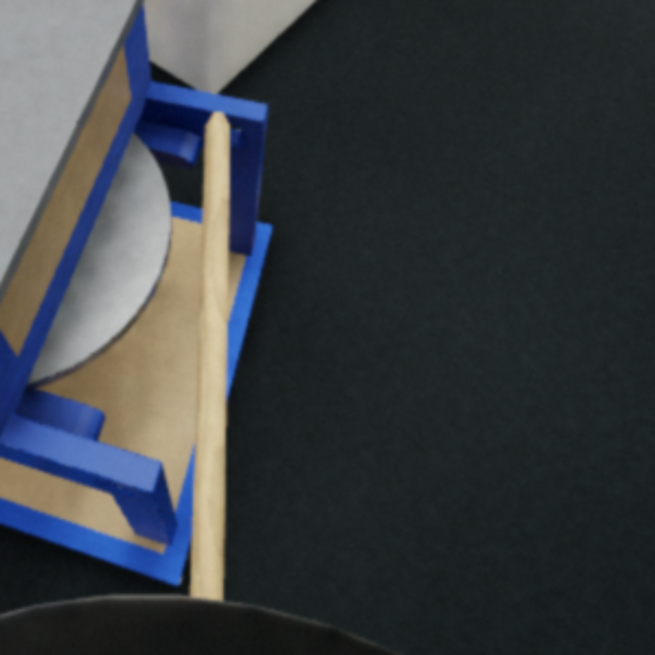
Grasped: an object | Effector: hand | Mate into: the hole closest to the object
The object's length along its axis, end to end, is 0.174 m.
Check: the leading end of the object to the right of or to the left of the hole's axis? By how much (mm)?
6.7 mm left

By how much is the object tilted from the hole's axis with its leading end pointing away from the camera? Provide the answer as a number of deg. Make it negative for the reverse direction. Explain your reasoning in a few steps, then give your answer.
If it were straight, the object would be seen about 53° from end-on
It's seen about 58° from end-on
Its rear end leans 58 - 53 = 5° further from the camera, so its leading end points nearer to the camera
=> -5

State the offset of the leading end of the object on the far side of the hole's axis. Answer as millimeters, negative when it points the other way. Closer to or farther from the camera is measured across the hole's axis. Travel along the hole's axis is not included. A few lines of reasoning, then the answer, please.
Leading end at (218, 113), hole at (231, 135)
Gap along the axis ≈ 5.2 mm
Pushed straight in, it lands at (222, 101)
Its miss has a component of 29.4 px nearer to the camera
Scale that way ≈ 1.76 px/mm
Offset = 29.4 / 1.76 = 16.7 mm
=> -16.7

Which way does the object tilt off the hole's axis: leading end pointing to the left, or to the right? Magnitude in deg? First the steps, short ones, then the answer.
Leading end at (218, 113)
50 mm back along its center line: (214, 257)
If it were straight, that would be at (173, 243)
The difference has a component of 43.8 px to the right
At about 3.41 px/mm, that's 43.8 / 3.41 = 12.8 mm
Its rear end leans asin(12.8 / 50) = 15° that way, so its leading end points to the left
=> 15° left
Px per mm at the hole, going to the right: 2.9
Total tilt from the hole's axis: 16°
